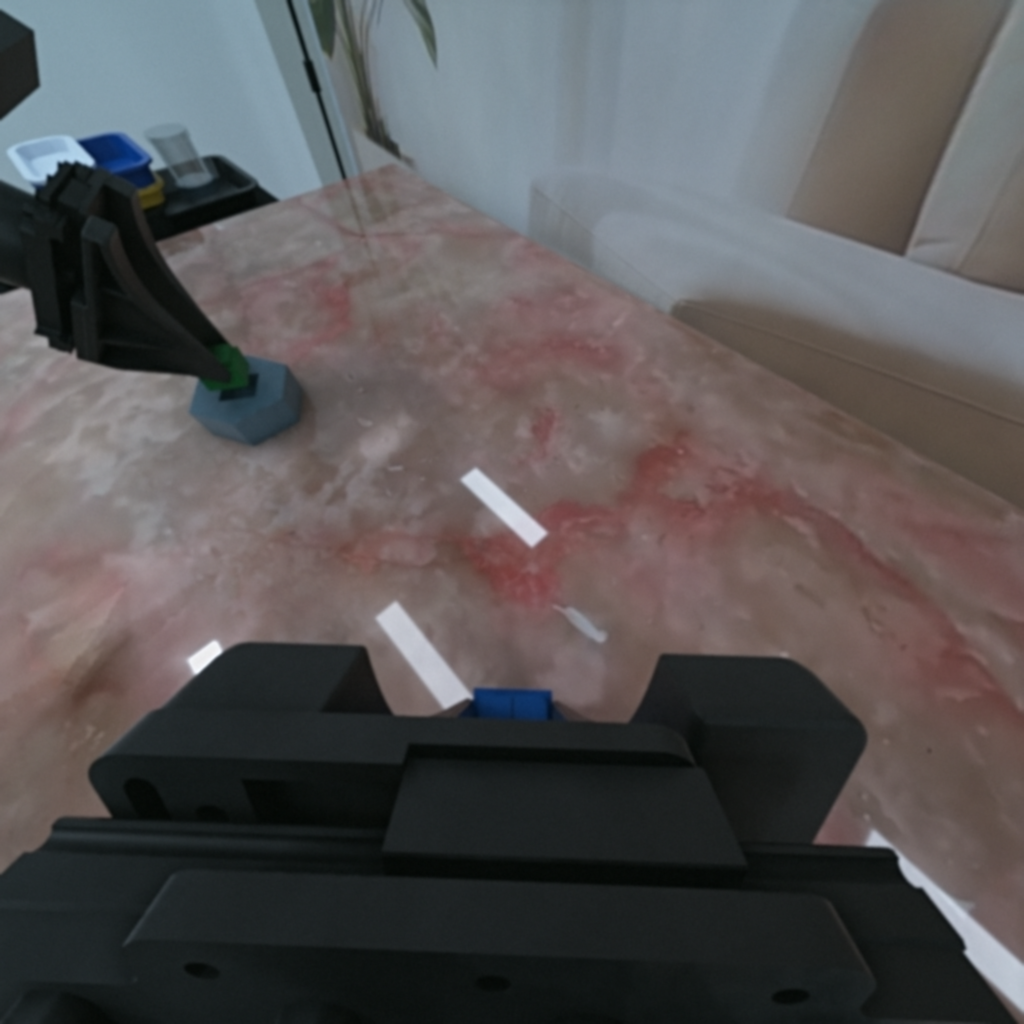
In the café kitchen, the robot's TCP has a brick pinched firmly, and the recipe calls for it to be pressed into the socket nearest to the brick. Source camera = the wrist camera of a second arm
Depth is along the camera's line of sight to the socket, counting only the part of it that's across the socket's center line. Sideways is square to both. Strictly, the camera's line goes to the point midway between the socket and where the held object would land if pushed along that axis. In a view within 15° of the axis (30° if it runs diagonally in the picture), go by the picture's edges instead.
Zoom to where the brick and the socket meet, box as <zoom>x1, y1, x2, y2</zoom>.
<zoom>190, 330, 290, 430</zoom>
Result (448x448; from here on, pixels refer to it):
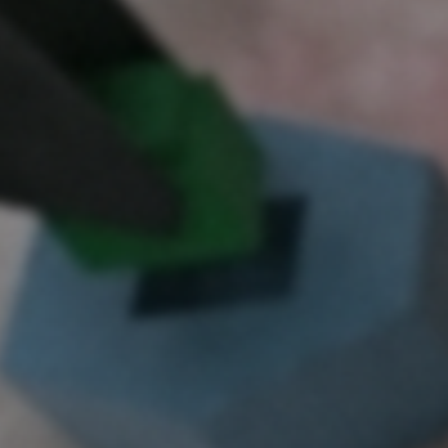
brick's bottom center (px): (179, 211)
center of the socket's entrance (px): (220, 255)
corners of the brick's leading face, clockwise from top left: (102, 172), (266, 150), (258, 251), (87, 276)
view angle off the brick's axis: 57 deg
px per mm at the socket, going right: 5.1
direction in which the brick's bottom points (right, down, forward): [-0.05, 0.49, 0.87]
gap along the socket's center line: 10 mm
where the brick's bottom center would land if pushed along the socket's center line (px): (211, 248)
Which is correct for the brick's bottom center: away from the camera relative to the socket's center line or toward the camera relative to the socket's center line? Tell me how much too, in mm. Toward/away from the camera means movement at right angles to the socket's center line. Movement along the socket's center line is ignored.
away, 3 mm
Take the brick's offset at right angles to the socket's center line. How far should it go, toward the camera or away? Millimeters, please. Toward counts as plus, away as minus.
+3 mm
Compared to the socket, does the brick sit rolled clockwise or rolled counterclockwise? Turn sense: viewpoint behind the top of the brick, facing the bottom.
counterclockwise
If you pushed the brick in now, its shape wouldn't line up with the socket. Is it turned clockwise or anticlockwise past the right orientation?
It's turned anticlockwise past it.
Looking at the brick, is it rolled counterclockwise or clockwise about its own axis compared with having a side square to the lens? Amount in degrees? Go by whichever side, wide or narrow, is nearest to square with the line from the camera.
clockwise, 26 deg
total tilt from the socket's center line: 3 deg
